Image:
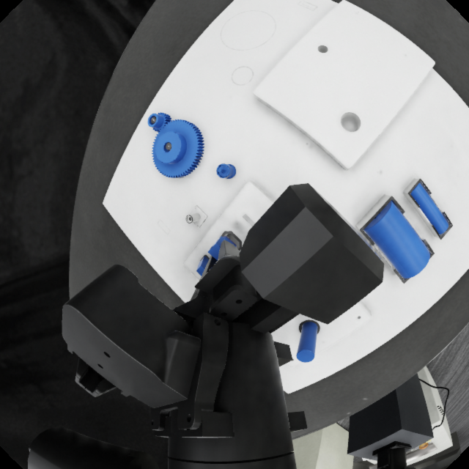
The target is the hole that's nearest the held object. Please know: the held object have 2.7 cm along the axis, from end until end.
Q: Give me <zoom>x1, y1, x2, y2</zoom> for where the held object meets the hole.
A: <zoom>170, 190, 270, 290</zoom>
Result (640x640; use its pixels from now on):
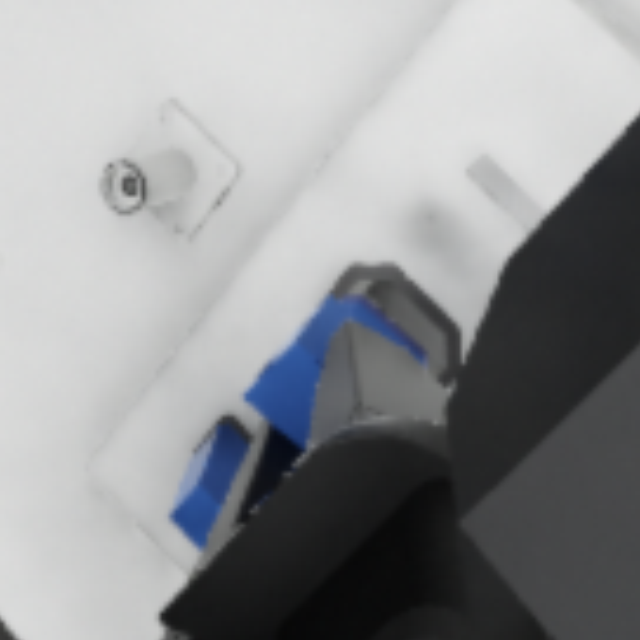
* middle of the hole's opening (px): (396, 329)
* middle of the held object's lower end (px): (378, 340)
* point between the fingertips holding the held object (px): (338, 388)
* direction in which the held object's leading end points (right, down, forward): [0.22, -0.36, 0.90]
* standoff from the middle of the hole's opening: 3.5 mm
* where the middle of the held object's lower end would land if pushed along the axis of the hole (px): (387, 334)
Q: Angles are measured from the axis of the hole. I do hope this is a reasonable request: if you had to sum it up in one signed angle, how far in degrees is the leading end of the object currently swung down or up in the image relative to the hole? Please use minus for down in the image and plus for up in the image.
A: +8°
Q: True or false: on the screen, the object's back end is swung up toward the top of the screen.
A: False
